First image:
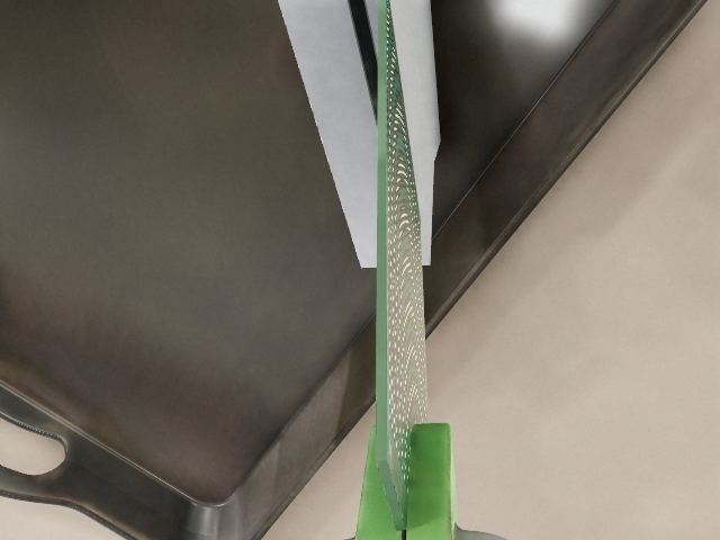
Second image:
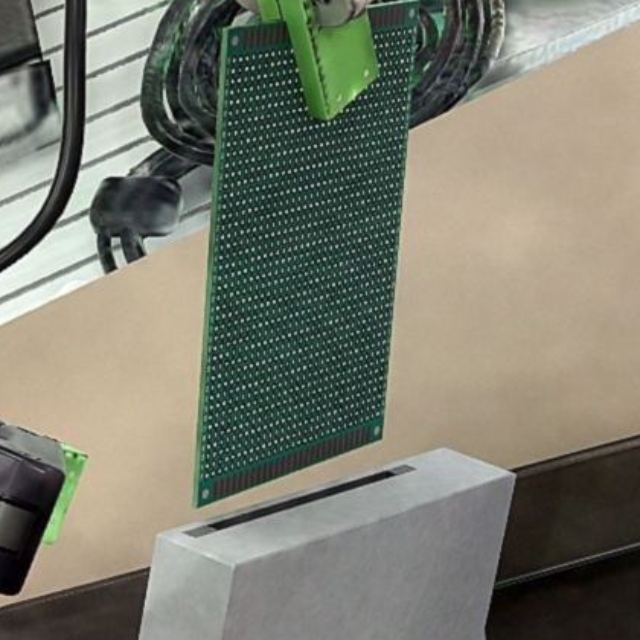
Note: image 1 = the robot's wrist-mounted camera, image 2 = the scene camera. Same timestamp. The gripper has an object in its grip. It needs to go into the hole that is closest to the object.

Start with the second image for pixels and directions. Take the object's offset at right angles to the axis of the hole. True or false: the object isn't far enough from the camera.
False
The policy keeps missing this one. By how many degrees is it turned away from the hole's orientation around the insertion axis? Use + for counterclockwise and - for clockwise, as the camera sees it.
-2°
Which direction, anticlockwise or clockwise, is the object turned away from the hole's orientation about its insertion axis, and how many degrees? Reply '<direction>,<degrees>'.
clockwise,2
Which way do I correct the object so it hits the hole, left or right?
right
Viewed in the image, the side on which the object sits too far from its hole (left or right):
Left
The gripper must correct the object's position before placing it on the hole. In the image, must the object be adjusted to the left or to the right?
To the right
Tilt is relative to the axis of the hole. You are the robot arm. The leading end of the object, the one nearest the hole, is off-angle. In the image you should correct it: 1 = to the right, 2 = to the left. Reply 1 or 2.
2
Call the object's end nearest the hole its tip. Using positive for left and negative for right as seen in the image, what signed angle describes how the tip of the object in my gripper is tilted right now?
-6°
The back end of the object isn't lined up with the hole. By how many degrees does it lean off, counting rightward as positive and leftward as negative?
-6°
